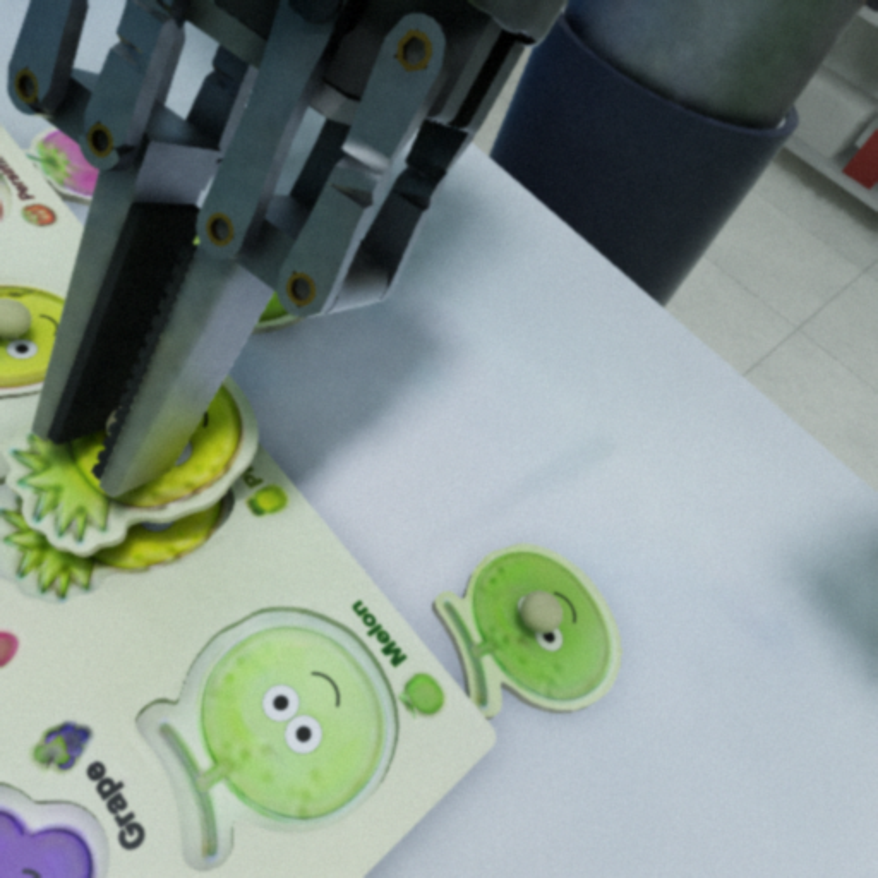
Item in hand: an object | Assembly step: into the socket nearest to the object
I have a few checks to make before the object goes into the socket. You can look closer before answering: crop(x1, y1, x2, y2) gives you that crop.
crop(0, 250, 440, 690)
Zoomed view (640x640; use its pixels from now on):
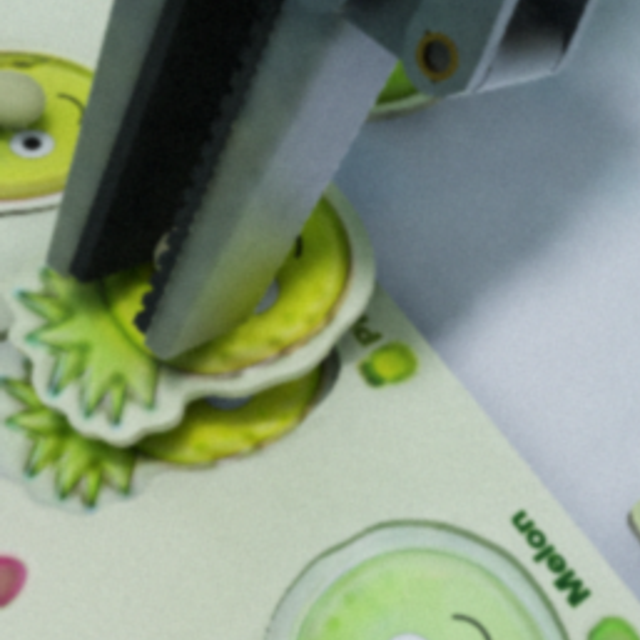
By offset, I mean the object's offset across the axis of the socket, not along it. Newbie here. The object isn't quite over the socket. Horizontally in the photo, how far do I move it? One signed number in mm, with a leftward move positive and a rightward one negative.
+6.3 mm
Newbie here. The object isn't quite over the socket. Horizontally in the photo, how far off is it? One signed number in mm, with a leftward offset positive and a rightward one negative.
-6.3 mm
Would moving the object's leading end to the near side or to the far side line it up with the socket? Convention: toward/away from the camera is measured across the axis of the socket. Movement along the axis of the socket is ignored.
near side
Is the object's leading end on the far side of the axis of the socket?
yes
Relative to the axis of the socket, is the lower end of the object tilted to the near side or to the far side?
far side
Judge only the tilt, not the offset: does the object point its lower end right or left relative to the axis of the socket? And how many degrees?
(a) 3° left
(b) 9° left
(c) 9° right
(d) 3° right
c
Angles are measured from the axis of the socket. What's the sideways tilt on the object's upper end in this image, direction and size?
Left, 9°
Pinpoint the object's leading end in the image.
[200, 289]
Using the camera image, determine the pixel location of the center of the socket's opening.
[163, 364]
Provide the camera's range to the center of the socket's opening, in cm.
21.5 cm
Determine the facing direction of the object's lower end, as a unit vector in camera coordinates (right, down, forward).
[-0.20, 0.46, 0.86]
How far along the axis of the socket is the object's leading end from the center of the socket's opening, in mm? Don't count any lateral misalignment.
14.3 mm
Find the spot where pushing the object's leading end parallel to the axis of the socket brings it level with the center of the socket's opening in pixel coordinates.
[199, 334]
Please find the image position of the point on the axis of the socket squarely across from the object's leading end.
[162, 320]
